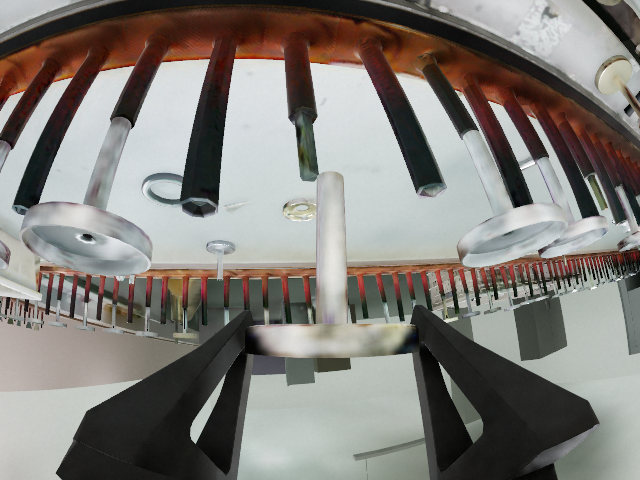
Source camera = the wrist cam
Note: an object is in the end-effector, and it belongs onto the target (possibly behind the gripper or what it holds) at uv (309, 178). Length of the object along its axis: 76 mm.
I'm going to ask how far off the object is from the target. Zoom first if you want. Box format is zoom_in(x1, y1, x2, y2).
zoom_in(290, 160, 390, 260)
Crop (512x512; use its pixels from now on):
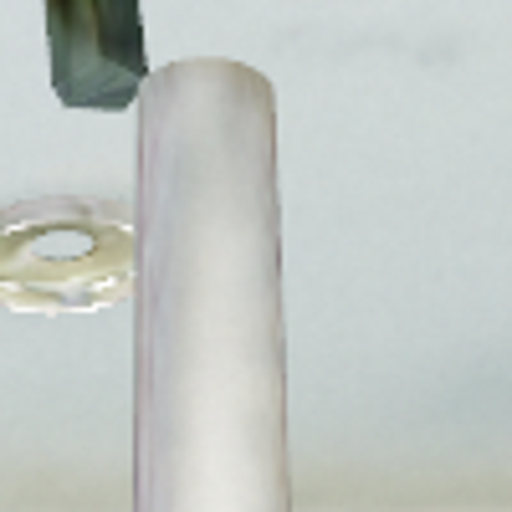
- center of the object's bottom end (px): [205, 95]
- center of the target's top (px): [100, 92]
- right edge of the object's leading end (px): [274, 94]
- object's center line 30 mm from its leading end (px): [210, 410]
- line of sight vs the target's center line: 56 degrees
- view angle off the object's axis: 57 degrees
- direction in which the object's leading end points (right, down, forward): [0.00, -0.93, 0.35]
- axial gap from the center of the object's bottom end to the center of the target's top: 2.5 mm
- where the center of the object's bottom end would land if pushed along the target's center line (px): [202, 72]
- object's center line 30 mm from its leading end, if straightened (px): [240, 407]
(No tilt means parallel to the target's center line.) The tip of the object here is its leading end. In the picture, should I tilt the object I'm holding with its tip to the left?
Yes
